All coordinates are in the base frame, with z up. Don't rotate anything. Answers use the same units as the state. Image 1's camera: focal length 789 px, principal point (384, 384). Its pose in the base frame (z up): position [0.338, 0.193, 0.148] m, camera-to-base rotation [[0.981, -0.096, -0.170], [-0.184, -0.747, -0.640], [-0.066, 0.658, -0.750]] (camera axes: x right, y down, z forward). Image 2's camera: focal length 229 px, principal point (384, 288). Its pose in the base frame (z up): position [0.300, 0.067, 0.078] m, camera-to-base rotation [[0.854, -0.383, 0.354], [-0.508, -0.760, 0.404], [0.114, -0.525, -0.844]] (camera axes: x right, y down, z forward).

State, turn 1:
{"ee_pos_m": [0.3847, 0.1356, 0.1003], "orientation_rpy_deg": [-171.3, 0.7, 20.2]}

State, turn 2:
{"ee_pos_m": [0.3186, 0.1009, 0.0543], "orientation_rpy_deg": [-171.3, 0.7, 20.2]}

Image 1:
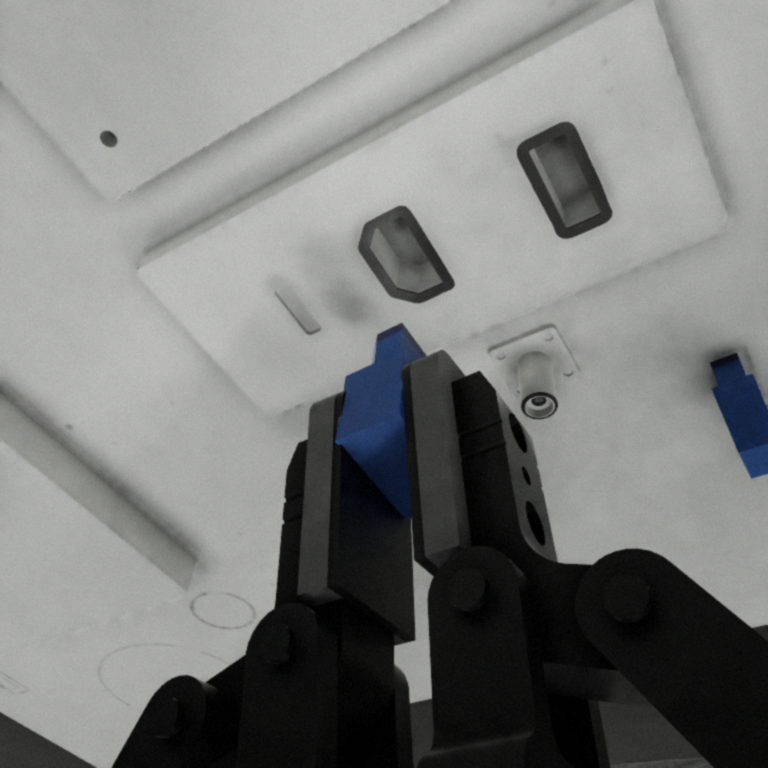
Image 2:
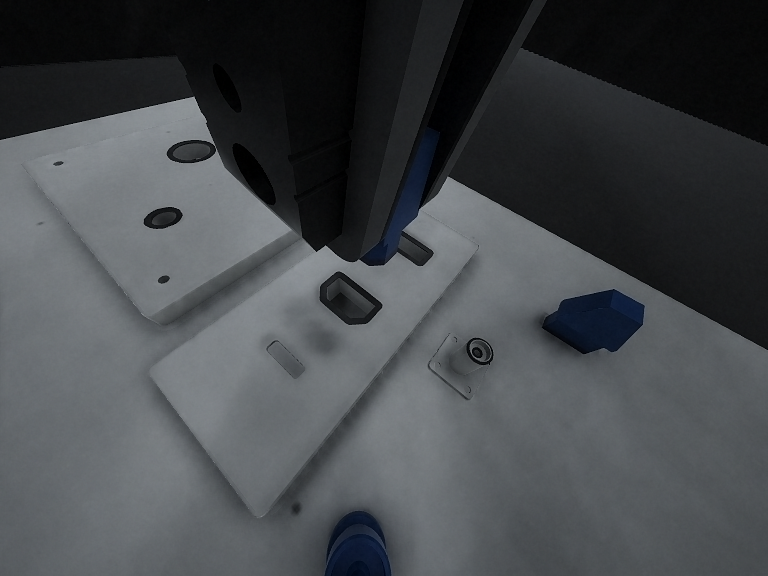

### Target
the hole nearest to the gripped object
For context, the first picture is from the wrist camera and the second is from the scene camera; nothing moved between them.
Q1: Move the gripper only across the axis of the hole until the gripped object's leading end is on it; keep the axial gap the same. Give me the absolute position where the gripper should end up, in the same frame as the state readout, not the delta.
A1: [0.3164, 0.1039, 0.0543]
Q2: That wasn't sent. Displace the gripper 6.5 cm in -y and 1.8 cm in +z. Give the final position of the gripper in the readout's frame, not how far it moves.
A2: [0.3186, 0.0359, 0.0723]
